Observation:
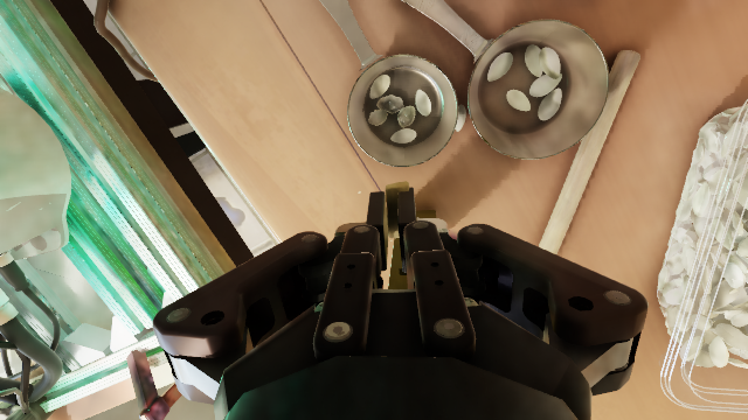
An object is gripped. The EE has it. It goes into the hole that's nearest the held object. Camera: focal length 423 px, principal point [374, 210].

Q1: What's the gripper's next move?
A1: Tilt the object's tail end 5° further from the camera, pivoting on its leading end. Shift the object 4.7 mm to the right. Then guide it straight in.

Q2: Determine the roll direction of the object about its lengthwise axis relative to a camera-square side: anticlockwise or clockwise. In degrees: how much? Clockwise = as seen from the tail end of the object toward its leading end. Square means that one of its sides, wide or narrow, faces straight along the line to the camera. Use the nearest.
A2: 1° clockwise

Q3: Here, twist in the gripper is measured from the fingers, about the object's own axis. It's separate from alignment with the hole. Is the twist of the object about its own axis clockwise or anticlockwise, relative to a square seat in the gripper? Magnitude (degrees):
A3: 1° clockwise
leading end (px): [398, 237]
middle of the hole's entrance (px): [411, 271]
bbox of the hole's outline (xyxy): [398, 268, 424, 275]
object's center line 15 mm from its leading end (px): [397, 208]
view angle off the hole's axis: 62°
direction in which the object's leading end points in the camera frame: [0.06, 0.91, 0.41]
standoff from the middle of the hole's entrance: 18.6 mm
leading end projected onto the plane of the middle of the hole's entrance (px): [401, 272]
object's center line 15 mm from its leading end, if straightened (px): [396, 207]
